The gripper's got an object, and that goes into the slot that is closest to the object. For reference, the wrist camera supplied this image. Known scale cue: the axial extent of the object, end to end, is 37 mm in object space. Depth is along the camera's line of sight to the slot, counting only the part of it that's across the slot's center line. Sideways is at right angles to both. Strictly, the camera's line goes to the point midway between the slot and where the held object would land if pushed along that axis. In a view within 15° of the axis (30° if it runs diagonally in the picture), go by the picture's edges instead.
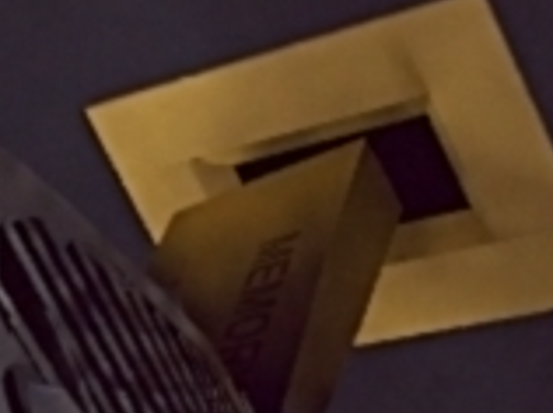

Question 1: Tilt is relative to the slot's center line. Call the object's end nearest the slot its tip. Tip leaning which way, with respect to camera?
Away from the camera.
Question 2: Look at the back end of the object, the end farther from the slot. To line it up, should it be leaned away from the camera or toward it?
Away
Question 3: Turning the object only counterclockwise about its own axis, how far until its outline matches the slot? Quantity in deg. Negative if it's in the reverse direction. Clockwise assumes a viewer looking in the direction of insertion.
-1
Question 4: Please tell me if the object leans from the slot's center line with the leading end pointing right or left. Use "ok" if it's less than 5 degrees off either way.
Left
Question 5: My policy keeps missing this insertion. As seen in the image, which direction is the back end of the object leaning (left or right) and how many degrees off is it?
Right, 9 degrees
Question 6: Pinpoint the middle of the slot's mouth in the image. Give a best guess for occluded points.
(337, 199)
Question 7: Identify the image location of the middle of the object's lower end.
(286, 210)
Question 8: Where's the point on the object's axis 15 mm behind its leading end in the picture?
(226, 355)
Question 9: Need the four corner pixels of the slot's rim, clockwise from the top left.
(199, 166), (425, 106), (485, 235), (259, 283)
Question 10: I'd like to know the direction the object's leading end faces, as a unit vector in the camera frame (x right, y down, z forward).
[0.28, -0.49, 0.82]
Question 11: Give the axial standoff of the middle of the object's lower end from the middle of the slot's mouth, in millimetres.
3.4 mm
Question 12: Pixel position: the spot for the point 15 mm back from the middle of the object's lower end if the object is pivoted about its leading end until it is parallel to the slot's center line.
(150, 366)
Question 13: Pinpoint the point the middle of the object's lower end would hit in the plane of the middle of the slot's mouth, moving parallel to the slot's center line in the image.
(313, 178)
